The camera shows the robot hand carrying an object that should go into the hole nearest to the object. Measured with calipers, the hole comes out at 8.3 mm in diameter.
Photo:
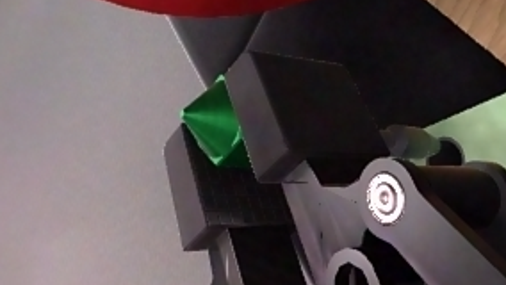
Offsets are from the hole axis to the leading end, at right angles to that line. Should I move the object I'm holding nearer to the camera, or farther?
I should move it farther.

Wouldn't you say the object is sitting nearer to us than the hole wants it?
Yes

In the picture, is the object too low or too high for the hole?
It's too high in the picture.

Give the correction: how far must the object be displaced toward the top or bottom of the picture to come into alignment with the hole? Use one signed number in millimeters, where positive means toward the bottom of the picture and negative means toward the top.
+2.7 mm
